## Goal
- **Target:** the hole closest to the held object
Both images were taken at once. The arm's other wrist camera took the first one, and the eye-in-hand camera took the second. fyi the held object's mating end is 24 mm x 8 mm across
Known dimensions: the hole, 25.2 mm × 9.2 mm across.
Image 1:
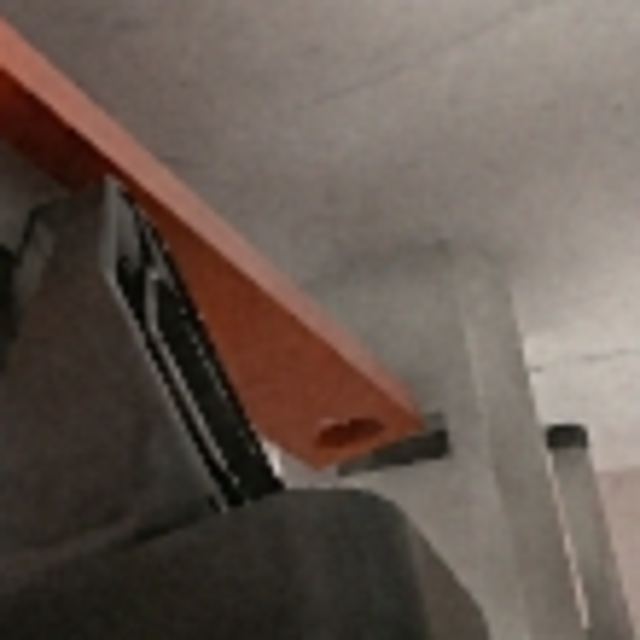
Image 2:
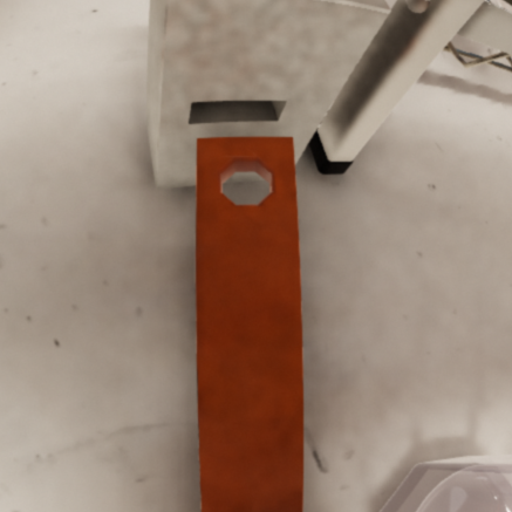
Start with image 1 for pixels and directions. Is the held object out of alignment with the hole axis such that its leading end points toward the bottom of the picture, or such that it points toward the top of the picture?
down
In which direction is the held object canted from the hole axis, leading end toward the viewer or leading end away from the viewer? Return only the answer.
away
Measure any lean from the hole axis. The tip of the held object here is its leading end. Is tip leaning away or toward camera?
away
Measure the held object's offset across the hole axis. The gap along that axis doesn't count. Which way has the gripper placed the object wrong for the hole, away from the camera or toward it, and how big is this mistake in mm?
Away from the camera, 1 mm.
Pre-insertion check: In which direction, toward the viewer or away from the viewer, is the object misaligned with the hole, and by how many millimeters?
Away from the viewer, 1 mm
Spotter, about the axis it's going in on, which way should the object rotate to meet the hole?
Clockwise
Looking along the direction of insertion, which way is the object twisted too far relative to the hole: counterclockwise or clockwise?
counterclockwise
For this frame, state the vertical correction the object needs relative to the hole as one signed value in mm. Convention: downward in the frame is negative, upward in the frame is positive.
-1 mm
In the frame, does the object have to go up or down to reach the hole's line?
It has to go down in the frame.
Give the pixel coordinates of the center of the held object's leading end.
(364, 431)
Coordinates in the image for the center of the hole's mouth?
(389, 445)
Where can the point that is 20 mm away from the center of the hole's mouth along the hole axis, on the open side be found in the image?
(343, 434)
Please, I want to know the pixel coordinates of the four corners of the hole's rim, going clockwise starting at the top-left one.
(331, 434), (443, 410), (452, 456), (338, 478)
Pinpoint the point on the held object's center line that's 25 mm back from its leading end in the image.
(318, 398)
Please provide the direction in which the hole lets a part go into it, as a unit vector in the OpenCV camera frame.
[0.63, 0.25, 0.74]
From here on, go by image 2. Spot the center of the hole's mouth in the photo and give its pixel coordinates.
(237, 111)
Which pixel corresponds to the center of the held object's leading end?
(245, 143)
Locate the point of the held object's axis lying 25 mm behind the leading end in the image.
(247, 231)
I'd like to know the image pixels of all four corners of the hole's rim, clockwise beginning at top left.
(191, 102), (287, 100), (277, 121), (188, 124)
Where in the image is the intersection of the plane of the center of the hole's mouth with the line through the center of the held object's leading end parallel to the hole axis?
(237, 115)
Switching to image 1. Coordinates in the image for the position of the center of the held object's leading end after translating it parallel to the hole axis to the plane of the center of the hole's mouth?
(386, 437)
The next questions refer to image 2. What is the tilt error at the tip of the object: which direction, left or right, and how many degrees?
Right, 11°
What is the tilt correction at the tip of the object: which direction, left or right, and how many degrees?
Left, 11°
